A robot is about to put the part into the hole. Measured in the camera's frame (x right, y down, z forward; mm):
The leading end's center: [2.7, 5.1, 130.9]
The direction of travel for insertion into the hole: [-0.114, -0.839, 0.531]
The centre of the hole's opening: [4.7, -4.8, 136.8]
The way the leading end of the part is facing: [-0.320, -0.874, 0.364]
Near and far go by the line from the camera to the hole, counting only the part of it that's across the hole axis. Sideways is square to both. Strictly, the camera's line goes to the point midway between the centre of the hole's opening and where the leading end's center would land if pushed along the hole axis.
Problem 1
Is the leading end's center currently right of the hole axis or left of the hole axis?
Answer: Left
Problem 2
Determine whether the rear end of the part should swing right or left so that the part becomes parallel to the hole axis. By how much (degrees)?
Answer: 11 degrees left
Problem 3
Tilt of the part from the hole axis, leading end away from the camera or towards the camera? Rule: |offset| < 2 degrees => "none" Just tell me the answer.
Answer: Towards
